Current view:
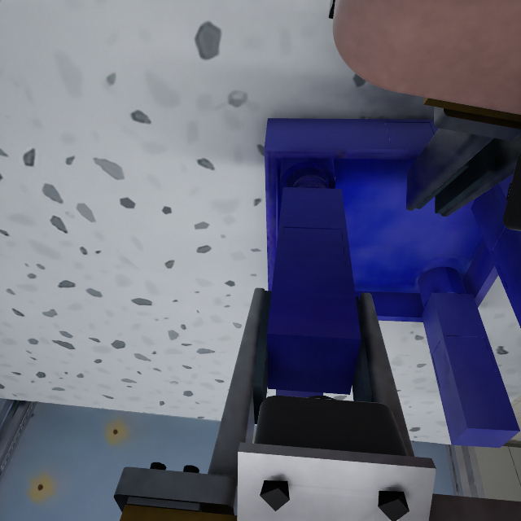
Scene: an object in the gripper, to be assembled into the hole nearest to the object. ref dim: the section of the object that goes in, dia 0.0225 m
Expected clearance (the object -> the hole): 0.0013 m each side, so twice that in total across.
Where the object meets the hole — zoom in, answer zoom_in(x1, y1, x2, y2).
zoom_in(230, 140, 420, 330)
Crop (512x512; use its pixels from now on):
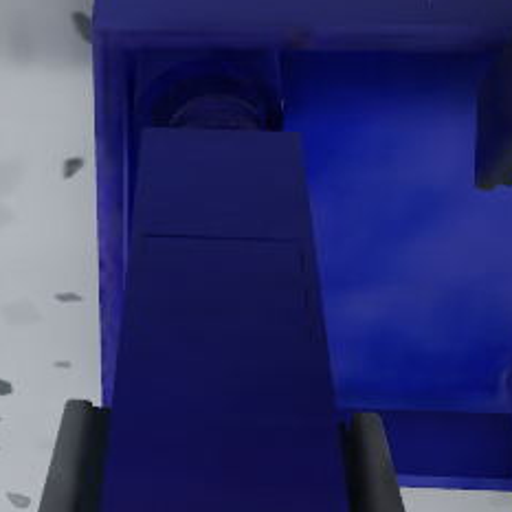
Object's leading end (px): (216, 135)
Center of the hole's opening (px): (207, 122)
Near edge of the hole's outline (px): (206, 73)
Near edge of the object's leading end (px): (215, 91)
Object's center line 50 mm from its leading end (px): (216, 268)
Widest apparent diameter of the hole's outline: 116 px
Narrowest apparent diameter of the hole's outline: 92 px
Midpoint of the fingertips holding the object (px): (216, 464)
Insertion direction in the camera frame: [0.07, -0.74, 0.67]
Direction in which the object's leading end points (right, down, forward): [0.09, -0.61, 0.79]
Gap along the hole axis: 5 mm
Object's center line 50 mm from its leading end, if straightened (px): (219, 305)
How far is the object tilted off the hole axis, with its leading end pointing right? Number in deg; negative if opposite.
0
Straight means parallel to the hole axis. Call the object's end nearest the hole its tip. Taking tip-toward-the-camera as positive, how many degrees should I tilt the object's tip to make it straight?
10 degrees
